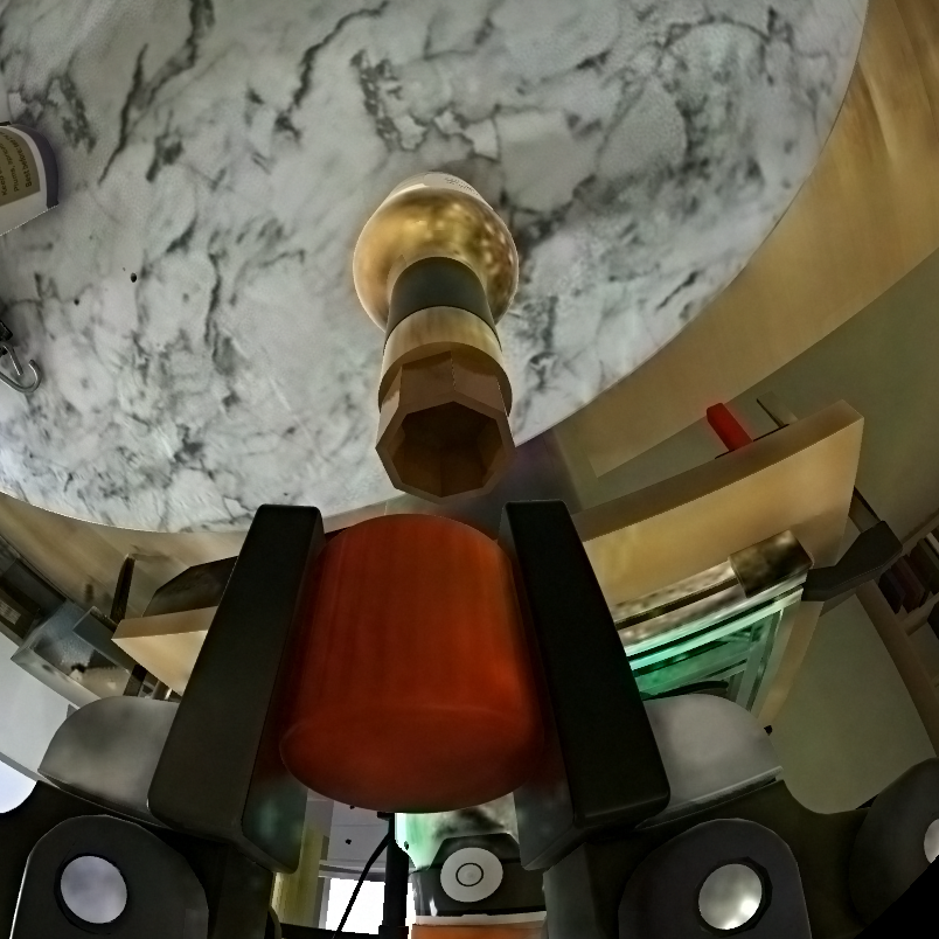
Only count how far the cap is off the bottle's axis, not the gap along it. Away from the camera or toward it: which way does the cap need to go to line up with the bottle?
toward
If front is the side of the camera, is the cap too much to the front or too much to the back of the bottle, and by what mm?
Too much to the back, 6 mm.
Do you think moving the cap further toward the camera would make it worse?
No
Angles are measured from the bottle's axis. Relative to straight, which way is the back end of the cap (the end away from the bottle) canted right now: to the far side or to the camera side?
Camera side
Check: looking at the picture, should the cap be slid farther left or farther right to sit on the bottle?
Farther right
